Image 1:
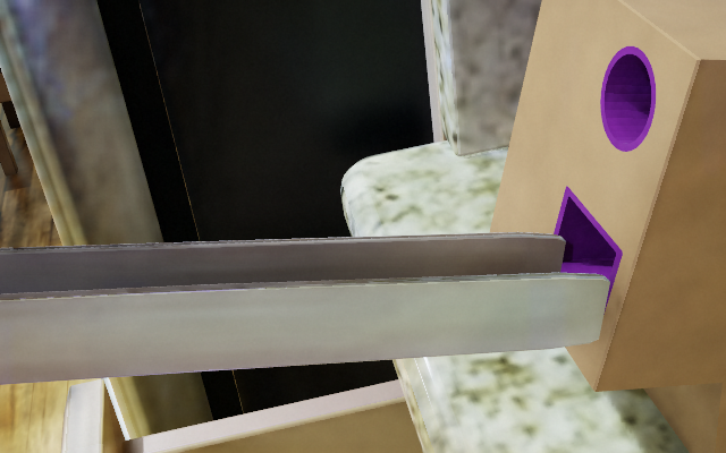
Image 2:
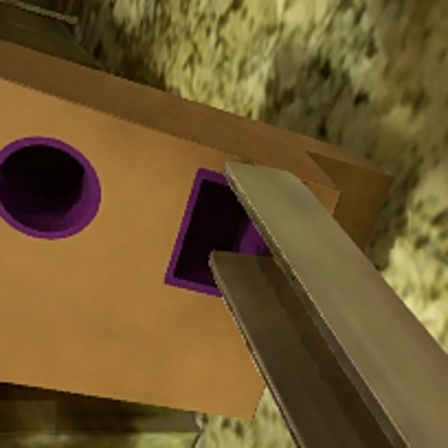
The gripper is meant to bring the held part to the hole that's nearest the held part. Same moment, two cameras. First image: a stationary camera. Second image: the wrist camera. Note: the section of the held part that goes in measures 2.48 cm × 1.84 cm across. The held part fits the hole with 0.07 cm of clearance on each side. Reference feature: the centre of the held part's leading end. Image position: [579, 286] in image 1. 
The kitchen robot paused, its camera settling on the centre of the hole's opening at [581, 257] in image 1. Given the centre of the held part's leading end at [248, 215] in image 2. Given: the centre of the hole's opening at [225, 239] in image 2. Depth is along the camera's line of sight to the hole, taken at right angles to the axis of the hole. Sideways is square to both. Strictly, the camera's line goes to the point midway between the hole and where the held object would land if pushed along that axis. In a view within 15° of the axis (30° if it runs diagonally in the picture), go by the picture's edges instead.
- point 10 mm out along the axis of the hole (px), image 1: [543, 259]
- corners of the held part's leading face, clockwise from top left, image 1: [561, 233], [611, 278], [598, 342], [551, 294]
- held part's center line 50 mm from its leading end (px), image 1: [375, 296]
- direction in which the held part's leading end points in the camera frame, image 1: [0.96, -0.03, 0.28]
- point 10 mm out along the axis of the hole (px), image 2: [234, 256]
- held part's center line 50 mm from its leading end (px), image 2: [308, 308]
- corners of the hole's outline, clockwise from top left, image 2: [202, 178], [279, 202], [246, 295], [172, 277]
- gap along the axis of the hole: 4 mm
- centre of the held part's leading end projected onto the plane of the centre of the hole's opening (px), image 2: [245, 209]
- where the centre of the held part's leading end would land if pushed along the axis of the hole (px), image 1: [595, 285]
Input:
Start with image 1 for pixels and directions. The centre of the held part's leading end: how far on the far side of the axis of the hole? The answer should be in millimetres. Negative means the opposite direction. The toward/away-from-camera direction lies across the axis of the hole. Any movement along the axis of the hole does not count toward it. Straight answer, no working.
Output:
-6
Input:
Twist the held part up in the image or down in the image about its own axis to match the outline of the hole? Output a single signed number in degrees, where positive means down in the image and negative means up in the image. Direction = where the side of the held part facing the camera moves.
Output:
8
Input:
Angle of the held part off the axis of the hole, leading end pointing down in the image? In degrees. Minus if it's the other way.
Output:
0
